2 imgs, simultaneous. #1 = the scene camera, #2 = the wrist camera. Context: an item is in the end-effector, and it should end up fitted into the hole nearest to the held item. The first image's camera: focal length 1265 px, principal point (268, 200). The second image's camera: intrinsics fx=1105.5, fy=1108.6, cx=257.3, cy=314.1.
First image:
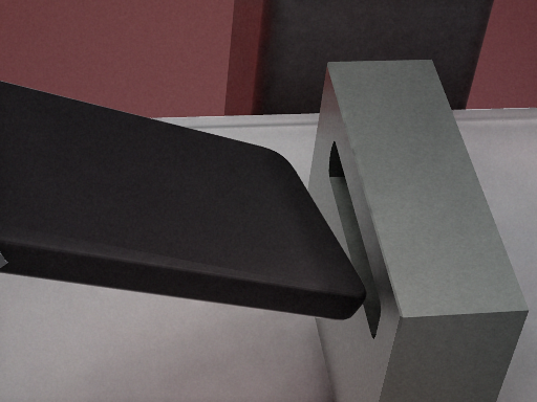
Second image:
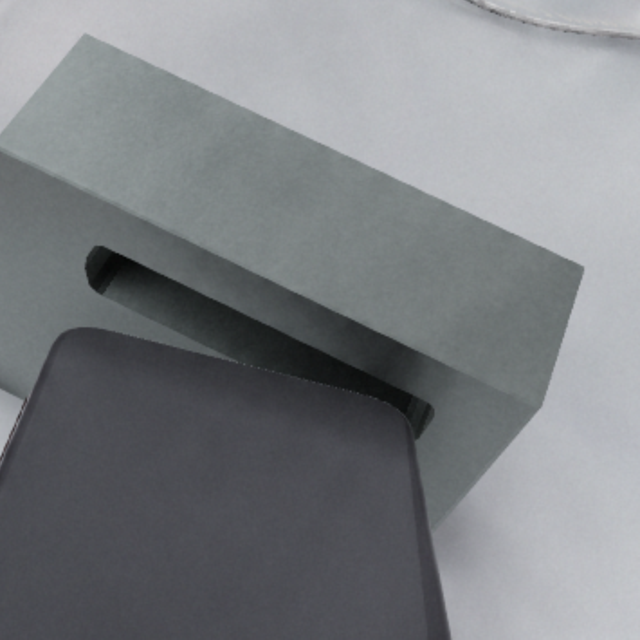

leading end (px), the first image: (320, 233)
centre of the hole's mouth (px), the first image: (352, 234)
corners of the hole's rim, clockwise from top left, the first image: (333, 135), (382, 308), (373, 344), (327, 171)
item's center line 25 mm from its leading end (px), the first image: (264, 222)
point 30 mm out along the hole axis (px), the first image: (264, 238)
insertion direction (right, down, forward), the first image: [0.98, -0.04, 0.17]
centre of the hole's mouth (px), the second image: (254, 344)
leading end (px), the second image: (232, 380)
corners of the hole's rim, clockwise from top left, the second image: (88, 239), (440, 408), (413, 446), (82, 286)
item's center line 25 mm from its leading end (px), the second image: (226, 445)
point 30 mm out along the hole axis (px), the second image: (194, 456)
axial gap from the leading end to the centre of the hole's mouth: 10.8 mm
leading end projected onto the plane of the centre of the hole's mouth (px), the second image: (252, 342)
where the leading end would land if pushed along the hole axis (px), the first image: (352, 232)
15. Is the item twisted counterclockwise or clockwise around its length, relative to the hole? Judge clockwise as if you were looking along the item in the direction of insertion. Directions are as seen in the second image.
counterclockwise
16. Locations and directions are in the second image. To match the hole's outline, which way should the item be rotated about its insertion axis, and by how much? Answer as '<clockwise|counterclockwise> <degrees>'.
clockwise 3
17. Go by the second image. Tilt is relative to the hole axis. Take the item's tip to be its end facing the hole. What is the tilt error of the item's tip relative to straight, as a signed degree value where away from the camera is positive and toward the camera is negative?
+31°
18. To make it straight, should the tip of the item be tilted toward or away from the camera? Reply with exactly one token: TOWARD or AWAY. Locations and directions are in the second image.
TOWARD
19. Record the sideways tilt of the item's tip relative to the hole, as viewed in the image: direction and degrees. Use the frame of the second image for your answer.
Left, 11°
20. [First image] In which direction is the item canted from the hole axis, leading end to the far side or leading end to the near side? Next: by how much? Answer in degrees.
far side, 31°
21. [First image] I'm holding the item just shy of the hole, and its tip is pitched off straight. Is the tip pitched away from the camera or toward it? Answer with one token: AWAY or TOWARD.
AWAY
